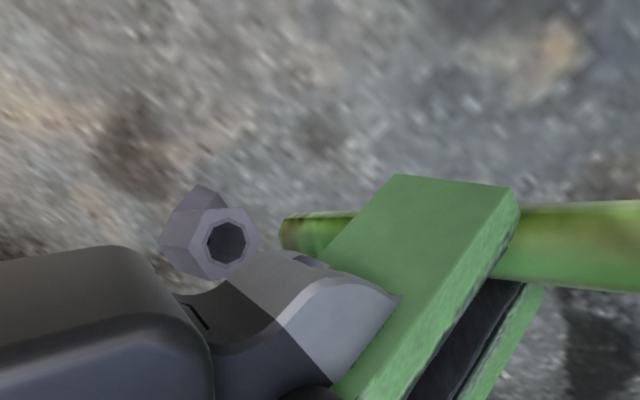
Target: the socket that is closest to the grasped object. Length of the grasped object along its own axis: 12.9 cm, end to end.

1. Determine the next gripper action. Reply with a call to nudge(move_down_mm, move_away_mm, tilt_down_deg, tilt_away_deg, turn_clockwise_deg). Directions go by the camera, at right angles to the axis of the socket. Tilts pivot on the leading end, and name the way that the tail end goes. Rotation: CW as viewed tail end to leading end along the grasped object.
nudge(4.1, -3.6, 1, -4, 0)
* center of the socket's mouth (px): (227, 243)
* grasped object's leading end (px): (293, 235)
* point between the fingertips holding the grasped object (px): (466, 232)
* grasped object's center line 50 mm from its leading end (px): (463, 241)
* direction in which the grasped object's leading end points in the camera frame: [-0.69, 0.05, 0.72]
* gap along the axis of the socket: 35.0 mm
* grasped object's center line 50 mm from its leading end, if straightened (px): (453, 243)
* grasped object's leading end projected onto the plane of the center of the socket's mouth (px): (237, 232)
